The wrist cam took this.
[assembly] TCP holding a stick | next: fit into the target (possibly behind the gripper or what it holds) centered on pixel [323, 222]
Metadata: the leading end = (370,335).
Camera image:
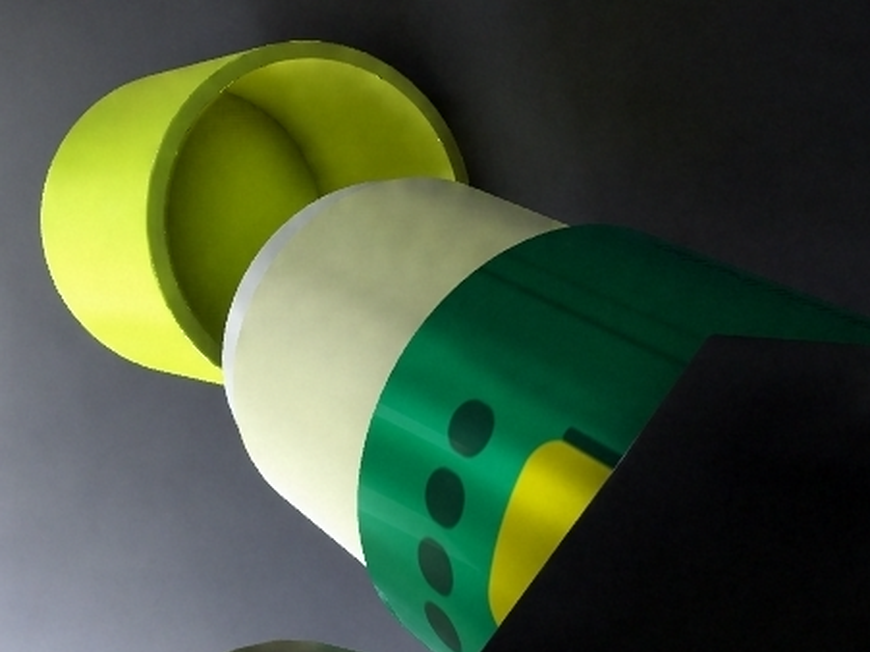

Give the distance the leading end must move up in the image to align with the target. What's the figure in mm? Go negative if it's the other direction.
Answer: +8.9

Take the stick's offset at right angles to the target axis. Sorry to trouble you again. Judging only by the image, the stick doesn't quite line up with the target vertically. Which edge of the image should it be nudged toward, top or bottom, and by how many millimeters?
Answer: Top, 8.9 mm

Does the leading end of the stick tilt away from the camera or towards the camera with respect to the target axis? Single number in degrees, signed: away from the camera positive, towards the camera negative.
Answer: -2

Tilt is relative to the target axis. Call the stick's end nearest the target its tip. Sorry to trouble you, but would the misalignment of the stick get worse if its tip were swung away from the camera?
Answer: No

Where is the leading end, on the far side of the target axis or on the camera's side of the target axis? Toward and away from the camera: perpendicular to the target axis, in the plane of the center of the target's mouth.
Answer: Camera's side

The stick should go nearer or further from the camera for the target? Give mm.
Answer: Further, 2.3 mm.

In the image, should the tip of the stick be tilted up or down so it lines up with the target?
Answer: down

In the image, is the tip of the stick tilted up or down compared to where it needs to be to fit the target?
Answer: up

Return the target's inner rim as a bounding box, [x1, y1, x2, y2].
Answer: [164, 58, 460, 383]

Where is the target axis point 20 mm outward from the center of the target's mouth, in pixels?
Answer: (446,220)

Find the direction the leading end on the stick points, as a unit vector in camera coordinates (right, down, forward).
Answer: [-0.62, -0.29, 0.73]

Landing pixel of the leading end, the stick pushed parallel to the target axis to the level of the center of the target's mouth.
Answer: (293,326)
